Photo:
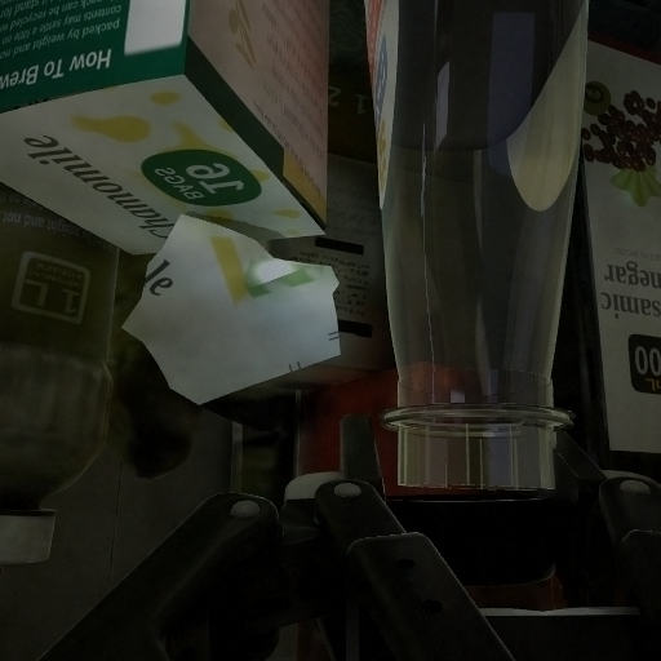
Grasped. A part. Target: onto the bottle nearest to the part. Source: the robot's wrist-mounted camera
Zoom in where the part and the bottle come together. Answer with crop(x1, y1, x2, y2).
crop(300, 361, 600, 661)
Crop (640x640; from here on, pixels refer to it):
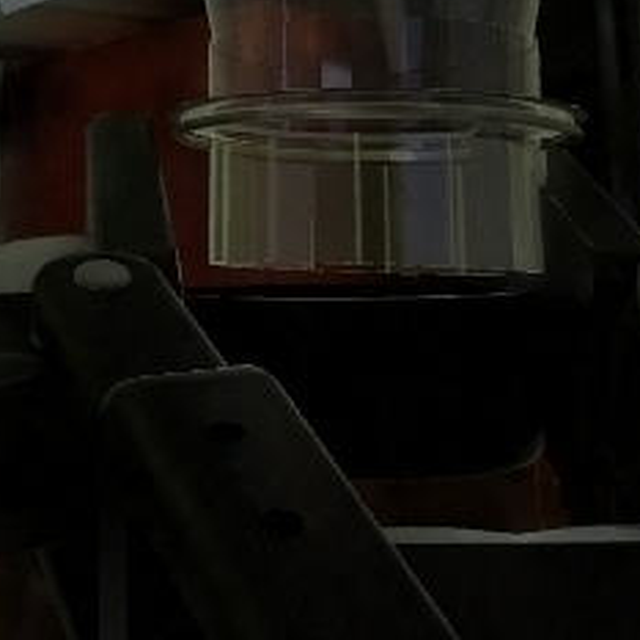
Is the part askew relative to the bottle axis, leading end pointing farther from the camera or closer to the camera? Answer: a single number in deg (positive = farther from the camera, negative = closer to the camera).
-3
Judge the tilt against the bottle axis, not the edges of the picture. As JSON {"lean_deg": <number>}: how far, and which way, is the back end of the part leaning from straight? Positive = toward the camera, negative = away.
{"lean_deg": -3}
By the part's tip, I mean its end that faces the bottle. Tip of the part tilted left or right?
Left
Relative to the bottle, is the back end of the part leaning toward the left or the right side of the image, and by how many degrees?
Toward the right side, 2 degrees
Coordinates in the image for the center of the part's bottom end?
[334, 289]
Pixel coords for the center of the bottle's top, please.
[374, 268]
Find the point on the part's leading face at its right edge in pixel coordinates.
[537, 289]
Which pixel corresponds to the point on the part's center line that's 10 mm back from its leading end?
[339, 389]
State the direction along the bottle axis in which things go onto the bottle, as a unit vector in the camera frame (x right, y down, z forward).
[0.03, -0.97, 0.25]
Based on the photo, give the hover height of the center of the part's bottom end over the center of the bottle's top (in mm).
2
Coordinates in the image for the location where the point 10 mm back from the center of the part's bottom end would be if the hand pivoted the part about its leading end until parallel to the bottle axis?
[336, 389]
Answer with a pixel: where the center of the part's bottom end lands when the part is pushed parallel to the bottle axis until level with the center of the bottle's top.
[334, 267]
